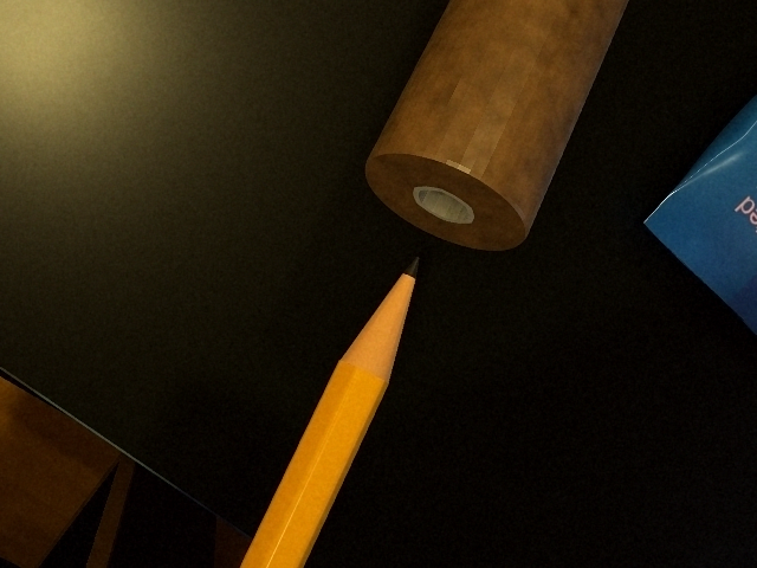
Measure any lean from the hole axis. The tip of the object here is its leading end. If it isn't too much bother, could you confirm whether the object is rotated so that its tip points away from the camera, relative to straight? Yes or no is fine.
No
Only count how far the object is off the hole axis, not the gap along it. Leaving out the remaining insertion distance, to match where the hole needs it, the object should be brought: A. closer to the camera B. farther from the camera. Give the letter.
B
